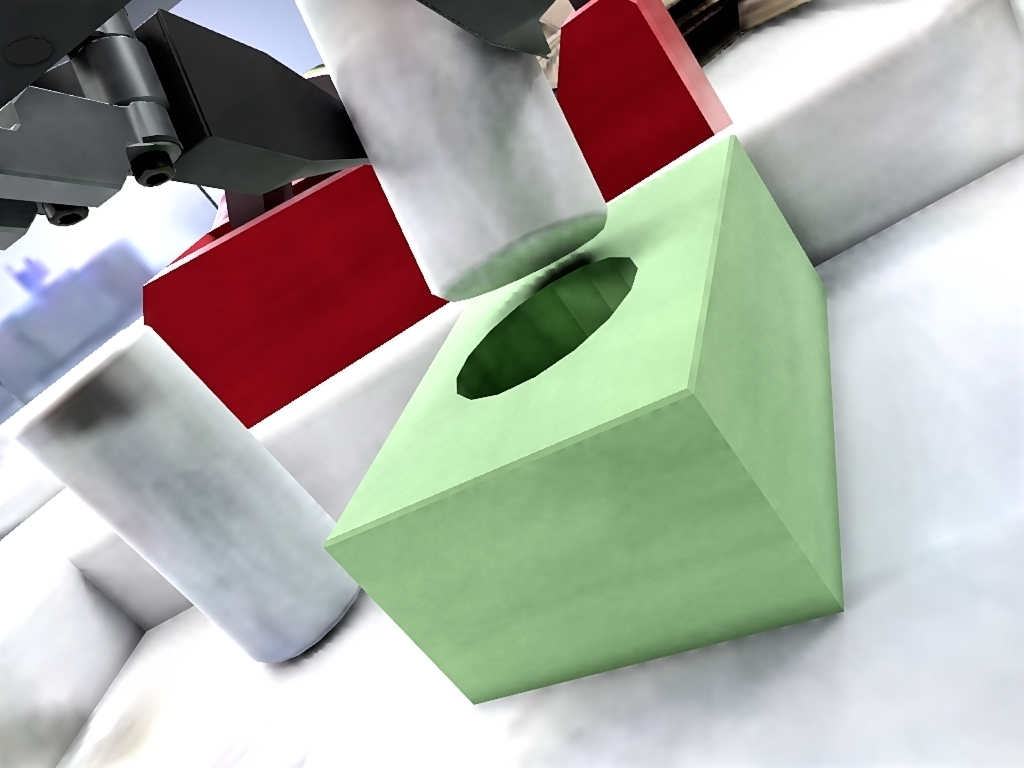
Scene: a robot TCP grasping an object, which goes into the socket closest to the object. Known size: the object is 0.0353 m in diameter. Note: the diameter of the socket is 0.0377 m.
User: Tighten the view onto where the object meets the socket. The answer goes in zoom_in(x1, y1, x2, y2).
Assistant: zoom_in(90, 0, 700, 610)
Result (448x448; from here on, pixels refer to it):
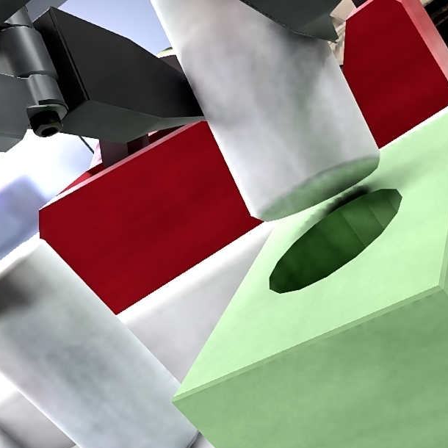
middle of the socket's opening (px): (332, 238)
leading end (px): (320, 194)
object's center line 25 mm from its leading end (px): (278, 104)
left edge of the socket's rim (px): (268, 286)
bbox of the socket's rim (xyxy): [269, 188, 402, 293]
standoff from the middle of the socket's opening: 7.4 mm
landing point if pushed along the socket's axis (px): (336, 217)
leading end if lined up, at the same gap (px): (315, 214)

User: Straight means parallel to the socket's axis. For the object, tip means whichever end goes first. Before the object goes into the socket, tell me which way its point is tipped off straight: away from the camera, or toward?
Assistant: Toward

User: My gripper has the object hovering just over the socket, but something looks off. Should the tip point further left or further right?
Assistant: Further right.

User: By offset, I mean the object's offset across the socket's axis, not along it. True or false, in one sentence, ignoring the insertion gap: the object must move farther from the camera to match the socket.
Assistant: False, it must not move farther from the camera.
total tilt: 25°
